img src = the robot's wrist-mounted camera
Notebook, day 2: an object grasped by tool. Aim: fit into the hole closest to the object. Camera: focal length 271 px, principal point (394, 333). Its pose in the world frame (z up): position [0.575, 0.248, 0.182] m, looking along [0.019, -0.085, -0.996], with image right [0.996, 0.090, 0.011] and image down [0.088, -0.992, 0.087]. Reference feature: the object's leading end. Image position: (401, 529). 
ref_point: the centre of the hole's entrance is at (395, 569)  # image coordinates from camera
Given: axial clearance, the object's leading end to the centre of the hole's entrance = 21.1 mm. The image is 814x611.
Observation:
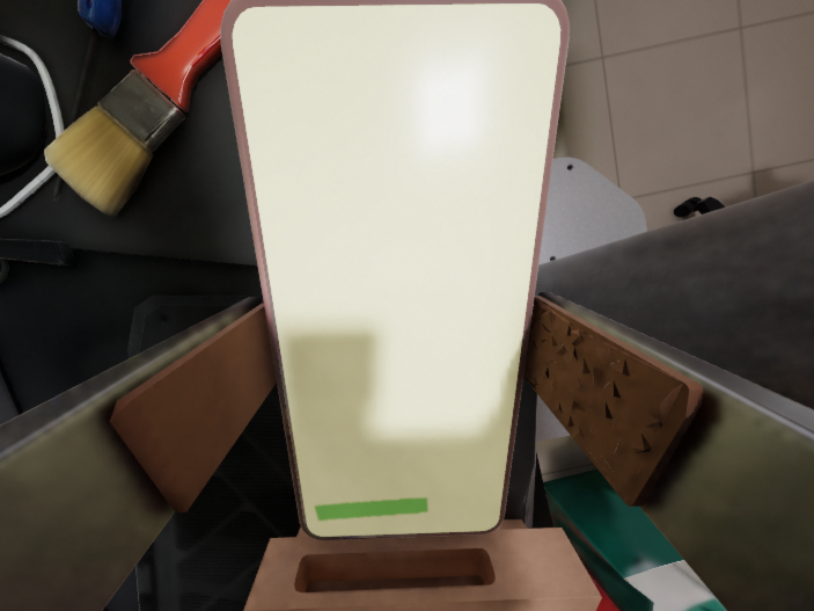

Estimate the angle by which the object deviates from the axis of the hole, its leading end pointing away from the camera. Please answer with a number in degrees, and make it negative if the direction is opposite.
-5
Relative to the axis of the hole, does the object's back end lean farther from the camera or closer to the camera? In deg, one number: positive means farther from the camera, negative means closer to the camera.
5
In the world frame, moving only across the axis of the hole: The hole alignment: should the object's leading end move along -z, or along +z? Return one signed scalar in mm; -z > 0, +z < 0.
-2.3
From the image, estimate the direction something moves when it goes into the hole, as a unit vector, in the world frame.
[0.10, -0.95, -0.29]
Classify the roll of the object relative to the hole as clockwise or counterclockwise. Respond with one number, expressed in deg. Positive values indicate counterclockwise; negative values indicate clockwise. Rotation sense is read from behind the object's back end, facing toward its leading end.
-1
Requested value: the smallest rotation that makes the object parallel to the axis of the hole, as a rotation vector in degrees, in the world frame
[5, 1, 0]
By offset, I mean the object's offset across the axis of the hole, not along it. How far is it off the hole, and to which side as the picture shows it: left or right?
2.7 mm to the right
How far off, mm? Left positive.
-2.7 mm
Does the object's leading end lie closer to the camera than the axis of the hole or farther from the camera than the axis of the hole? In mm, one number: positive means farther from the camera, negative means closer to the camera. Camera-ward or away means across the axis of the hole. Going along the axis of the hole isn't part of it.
2.5
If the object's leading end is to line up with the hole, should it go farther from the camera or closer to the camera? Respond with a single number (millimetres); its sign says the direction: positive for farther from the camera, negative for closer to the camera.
-2.5
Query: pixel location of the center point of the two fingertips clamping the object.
(399, 336)
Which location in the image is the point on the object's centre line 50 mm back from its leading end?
(400, 421)
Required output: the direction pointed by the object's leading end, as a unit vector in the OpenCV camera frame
[0.02, 0.95, 0.30]
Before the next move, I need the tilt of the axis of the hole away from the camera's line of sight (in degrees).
27 degrees
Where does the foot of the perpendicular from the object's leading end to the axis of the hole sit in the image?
(395, 536)
